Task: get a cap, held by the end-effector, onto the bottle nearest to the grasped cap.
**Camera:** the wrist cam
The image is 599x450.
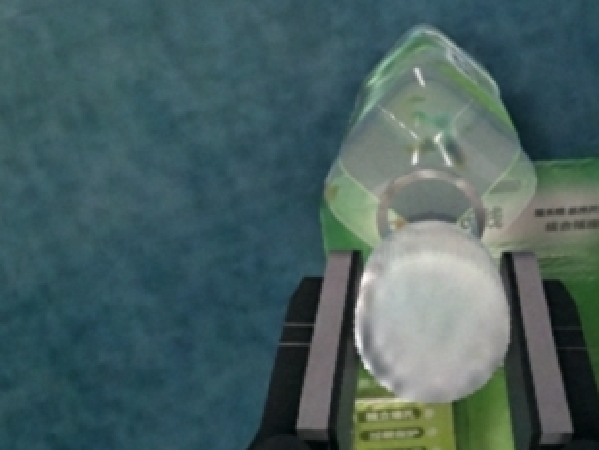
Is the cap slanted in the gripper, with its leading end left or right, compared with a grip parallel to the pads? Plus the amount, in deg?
0°

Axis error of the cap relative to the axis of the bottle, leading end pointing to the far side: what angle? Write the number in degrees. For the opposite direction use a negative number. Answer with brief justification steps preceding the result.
Leading end at (430, 288)
10 mm back along its center line: (431, 310)
If it were straight, that would be at (431, 317)
The difference has a component of 6.2 px to the near side
At about 4.16 px/mm, that's 6.2 / 4.16 = 1.5 mm
Its back end leans asin(1.5 / 10) = 9° that way, so its leading end points to the far side
Answer: 9

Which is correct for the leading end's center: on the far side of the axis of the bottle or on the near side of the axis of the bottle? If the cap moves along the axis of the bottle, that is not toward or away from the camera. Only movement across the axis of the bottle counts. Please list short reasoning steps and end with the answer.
Leading end at (430, 288), bottle at (430, 220)
Gap along the axis ≈ 36.5 mm
Pushed straight on, it lands at (429, 210)
Its miss has a component of 10.1 px to the near side
Scale that way ≈ 3.14 px/mm
Offset = 10.1 / 3.14 = 3.2 mm
Answer: Near side
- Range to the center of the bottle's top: 17.6 cm
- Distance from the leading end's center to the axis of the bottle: 3.2 mm
